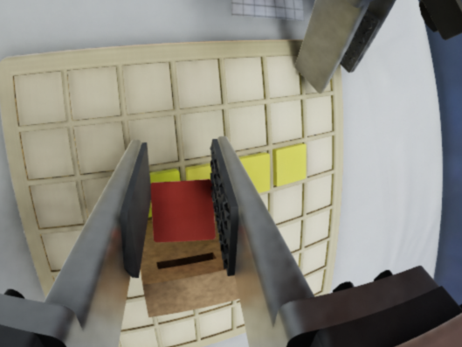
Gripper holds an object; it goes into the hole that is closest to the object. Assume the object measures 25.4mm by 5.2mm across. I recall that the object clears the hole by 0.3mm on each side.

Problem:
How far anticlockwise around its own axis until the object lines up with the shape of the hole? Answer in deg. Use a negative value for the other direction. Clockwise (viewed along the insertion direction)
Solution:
13
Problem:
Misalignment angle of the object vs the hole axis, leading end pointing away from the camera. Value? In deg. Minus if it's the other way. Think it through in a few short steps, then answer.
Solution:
If it were straight, the object would be seen about 60° from end-on
It's seen about 78° from end-on
Its rear end leans 78 - 60 = 18° further from the camera, so its leading end points nearer to the camera
So: -18
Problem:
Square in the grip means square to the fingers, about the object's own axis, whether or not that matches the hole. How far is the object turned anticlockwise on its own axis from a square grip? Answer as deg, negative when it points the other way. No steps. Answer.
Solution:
-2
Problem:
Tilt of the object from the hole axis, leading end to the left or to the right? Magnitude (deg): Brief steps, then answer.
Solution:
Leading end at (184, 240)
20 mm back along its center line: (181, 193)
If it were straight, that would be at (180, 197)
The difference has a component of 1.3 px to the right
At about 2.47 px/mm, that's 1.3 / 2.47 = 0.5 mm
Its rear end leans asin(0.5 / 20) = 1° that way, so its leading end points to the left
So: 1° left
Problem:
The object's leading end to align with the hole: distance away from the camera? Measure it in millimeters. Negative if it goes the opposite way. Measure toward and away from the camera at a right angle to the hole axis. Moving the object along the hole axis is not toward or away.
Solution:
3.7
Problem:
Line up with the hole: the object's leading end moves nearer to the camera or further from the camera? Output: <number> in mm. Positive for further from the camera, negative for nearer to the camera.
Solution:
3.7
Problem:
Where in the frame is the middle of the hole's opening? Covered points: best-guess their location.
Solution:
(186, 260)
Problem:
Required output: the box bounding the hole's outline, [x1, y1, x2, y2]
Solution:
[156, 252, 216, 269]
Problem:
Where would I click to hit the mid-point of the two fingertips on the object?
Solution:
(180, 168)
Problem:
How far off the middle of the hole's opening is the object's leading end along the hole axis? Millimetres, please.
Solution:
13.0 mm
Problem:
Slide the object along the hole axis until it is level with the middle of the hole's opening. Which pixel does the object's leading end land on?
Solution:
(187, 265)
